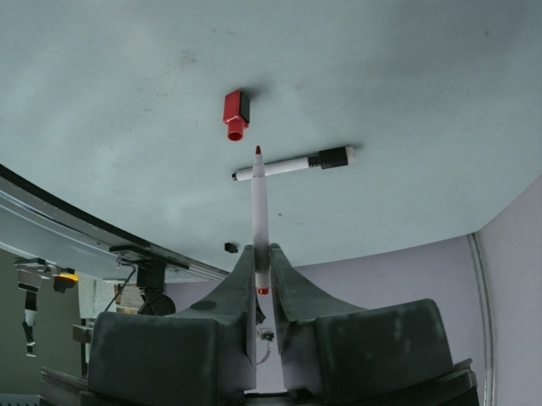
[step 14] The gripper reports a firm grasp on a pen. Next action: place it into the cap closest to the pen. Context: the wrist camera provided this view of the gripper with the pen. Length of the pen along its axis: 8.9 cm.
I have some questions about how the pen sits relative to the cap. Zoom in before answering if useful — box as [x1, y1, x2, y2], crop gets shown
[220, 100, 330, 210]
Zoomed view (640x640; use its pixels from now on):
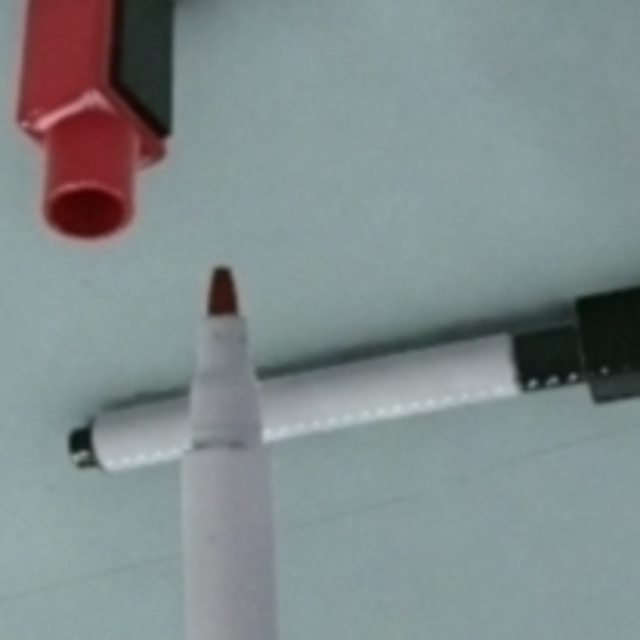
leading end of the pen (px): (221, 266)
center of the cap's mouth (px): (88, 212)
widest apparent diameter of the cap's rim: 76 px
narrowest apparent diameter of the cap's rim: 49 px
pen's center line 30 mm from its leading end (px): (231, 568)
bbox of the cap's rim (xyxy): [50, 188, 125, 237]
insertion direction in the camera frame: [-0.05, -0.90, 0.43]
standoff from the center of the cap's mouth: 3.6 mm
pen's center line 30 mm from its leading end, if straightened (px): (229, 531)
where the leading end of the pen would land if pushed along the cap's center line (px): (221, 238)
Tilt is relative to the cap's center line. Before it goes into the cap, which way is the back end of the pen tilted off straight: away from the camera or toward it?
The back end is tilted 30° away from the camera.
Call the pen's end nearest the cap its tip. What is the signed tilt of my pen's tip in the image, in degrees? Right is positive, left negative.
-2°
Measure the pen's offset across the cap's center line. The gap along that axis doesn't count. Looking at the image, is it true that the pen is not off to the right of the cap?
No
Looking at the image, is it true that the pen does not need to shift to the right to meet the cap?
Yes
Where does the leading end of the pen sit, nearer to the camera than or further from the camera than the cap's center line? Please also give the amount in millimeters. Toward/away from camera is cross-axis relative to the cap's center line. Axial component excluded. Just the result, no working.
further, 3.9 mm
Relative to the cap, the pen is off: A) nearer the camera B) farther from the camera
B
